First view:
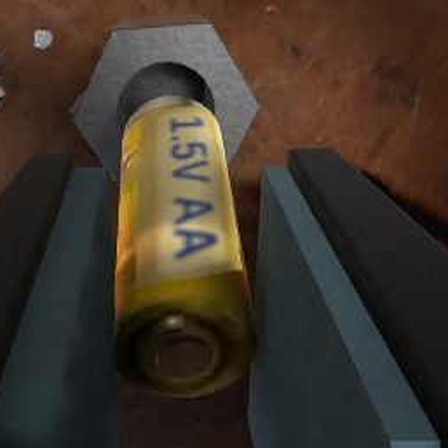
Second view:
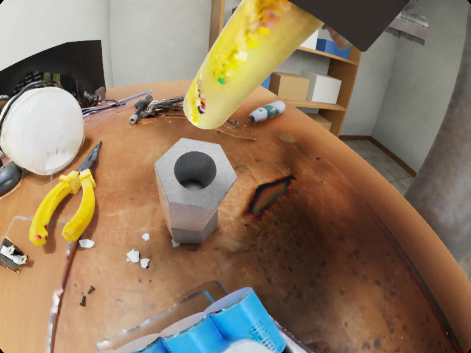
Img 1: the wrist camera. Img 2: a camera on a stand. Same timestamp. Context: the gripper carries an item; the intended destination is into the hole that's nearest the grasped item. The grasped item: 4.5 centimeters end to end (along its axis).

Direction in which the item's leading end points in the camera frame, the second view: [-0.48, 0.27, 0.83]
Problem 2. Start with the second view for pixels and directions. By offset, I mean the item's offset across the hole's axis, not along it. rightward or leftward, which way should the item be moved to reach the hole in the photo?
rightward
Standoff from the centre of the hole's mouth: 33.3 mm
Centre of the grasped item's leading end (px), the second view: (206, 109)
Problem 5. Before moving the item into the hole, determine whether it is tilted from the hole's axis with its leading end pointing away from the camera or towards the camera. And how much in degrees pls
8° away
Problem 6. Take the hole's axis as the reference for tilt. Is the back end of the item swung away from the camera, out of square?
No
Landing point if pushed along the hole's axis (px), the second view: (193, 167)
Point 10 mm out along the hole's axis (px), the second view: (199, 157)
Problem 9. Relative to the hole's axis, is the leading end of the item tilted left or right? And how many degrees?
14° left
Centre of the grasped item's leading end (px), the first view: (171, 140)
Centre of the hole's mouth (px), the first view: (165, 113)
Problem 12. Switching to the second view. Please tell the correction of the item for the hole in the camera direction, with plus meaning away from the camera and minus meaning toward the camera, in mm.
-0.9 mm
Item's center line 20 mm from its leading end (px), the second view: (241, 61)
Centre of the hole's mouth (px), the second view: (196, 170)
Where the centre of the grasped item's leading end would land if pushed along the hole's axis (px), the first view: (166, 104)
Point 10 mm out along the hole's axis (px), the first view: (167, 123)
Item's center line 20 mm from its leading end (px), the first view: (176, 215)
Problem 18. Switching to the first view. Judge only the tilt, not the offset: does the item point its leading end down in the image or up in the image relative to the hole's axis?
Up
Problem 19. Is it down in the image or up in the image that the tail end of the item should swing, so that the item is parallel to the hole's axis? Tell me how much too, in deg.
16° up
